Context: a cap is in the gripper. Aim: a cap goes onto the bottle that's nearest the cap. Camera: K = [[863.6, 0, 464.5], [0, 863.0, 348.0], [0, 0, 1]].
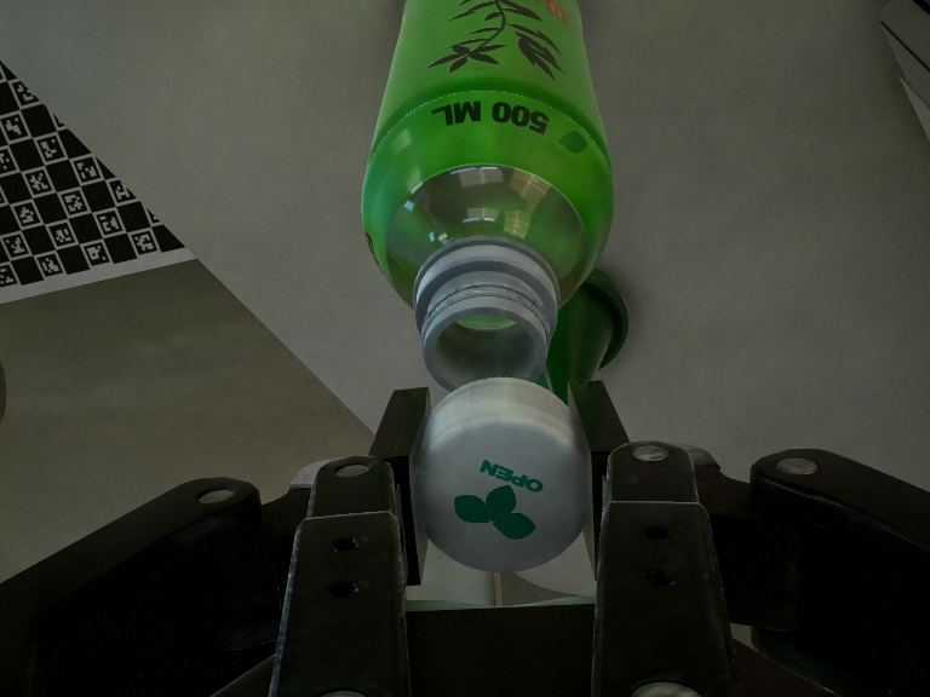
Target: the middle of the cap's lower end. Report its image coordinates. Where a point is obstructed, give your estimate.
(501, 451)
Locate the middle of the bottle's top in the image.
(485, 356)
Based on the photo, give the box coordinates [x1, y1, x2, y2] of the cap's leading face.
[419, 374, 584, 523]
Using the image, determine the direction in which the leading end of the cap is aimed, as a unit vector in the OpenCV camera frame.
[0.04, -0.33, 0.94]
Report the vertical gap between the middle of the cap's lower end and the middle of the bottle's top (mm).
26.7 mm
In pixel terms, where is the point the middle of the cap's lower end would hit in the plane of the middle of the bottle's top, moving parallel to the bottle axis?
(501, 356)
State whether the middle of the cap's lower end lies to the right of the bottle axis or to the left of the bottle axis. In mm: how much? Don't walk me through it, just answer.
Right, 3.3 mm
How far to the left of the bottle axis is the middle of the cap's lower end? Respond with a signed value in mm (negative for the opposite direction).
-3.3
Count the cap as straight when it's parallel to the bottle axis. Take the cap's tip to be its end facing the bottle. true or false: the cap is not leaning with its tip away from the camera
false
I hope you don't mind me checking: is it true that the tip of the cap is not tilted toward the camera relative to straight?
Yes
